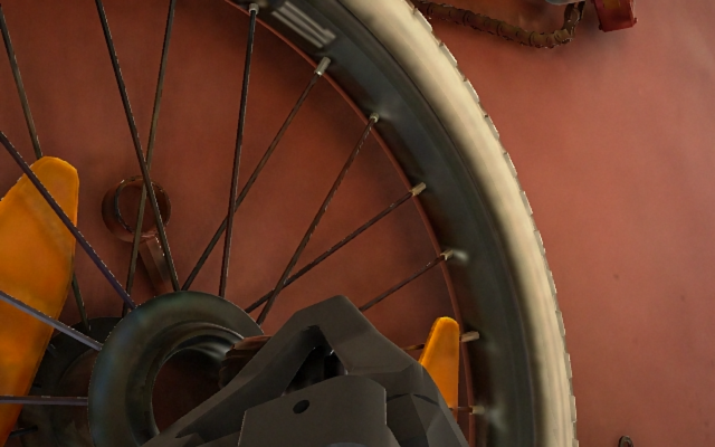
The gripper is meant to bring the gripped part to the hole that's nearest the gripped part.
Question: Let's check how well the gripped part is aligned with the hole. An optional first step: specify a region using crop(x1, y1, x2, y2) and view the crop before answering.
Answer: crop(100, 137, 410, 447)
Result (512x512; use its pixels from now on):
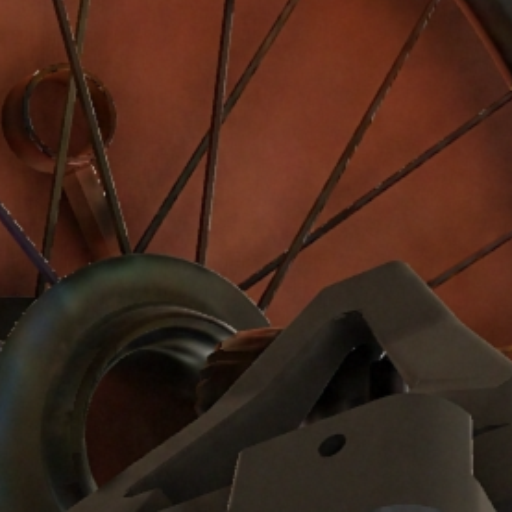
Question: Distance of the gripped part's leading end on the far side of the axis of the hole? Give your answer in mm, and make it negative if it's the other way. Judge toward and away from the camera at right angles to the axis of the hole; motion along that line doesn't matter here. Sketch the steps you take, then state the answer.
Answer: Leading end at (239, 407), hole at (185, 431)
Gap along the axis ≈ 4.8 mm
Pushed straight in, it lands at (222, 409)
Its miss has a component of 39.3 px further from the camera
Scale that way ≈ 5.39 px/mm
Offset = 39.3 / 5.39 = 7.3 mm
Answer: 7.3
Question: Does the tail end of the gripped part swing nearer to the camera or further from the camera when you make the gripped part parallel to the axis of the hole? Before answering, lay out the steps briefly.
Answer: If it were straight, the gripped part would be seen about 33° from end-on
It's seen about 49° from end-on
Its tail end leans 49 - 33 = 16° further from the camera, so its leading end points nearer to the camera
Answer: Nearer
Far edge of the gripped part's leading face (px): (284, 403)
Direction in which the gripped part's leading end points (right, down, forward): [-0.83, 0.19, 0.52]
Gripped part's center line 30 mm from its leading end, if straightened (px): (355, 393)
